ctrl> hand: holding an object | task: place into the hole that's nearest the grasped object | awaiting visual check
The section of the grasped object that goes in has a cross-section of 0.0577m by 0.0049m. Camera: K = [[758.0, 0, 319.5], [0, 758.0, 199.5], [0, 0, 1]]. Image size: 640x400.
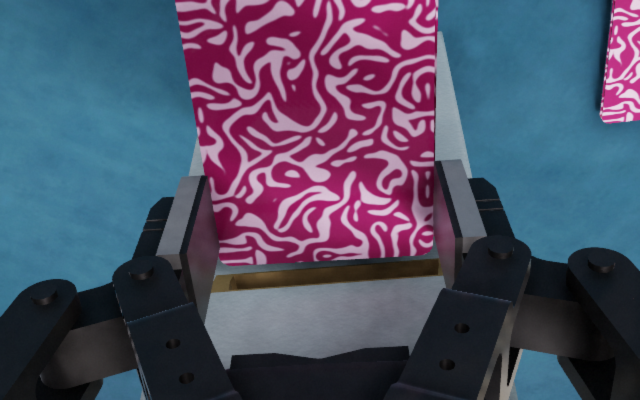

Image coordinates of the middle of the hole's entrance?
[333, 274]
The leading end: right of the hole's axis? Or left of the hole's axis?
Left
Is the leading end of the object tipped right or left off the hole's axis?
Left
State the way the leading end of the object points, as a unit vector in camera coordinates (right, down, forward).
[0.06, 0.85, 0.52]
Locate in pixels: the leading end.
[327, 257]
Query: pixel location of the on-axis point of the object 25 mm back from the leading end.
[321, 176]
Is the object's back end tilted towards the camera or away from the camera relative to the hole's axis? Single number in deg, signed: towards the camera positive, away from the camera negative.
-11
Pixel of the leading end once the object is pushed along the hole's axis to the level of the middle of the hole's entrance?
[330, 274]
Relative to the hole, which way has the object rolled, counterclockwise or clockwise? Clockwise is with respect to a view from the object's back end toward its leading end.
Counterclockwise
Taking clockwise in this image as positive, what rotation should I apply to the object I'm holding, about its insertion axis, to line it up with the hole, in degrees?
+2°
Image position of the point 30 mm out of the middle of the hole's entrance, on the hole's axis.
[319, 194]
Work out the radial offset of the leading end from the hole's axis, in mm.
0.8
